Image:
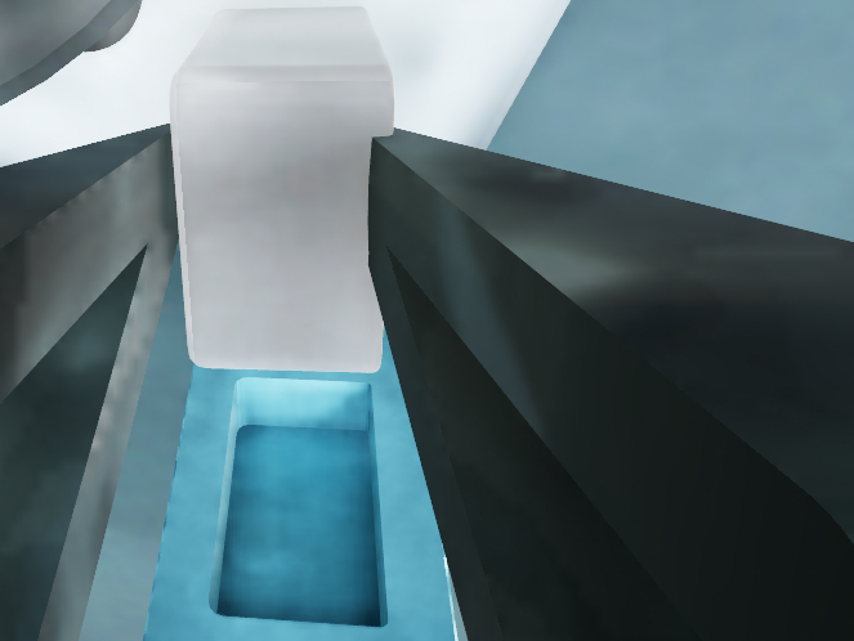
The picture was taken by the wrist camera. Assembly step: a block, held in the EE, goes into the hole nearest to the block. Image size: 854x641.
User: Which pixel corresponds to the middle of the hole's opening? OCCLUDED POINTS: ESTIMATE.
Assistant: (300, 482)
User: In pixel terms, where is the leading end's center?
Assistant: (287, 286)
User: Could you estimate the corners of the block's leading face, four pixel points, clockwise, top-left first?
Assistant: (221, 218), (360, 219), (380, 382), (188, 377)
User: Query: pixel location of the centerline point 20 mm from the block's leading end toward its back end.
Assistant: (286, 151)
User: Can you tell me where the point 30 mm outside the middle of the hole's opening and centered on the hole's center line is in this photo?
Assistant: (300, 336)
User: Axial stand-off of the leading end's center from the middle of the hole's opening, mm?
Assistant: 38.3 mm
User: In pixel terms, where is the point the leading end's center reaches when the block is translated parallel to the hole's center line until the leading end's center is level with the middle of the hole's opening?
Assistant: (288, 480)
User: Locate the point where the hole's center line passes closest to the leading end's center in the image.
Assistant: (300, 289)
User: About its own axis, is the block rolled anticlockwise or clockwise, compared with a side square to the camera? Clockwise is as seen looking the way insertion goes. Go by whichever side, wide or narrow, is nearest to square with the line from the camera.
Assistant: Clockwise
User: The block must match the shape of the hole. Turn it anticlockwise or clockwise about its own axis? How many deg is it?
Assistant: Clockwise, 1°
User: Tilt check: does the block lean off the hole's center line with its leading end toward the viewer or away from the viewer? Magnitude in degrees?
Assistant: Toward, 6°
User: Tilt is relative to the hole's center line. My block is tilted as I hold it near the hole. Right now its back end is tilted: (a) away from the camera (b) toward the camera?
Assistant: a
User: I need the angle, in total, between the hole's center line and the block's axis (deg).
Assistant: 6°
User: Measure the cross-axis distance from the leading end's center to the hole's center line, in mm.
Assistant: 1.8 mm
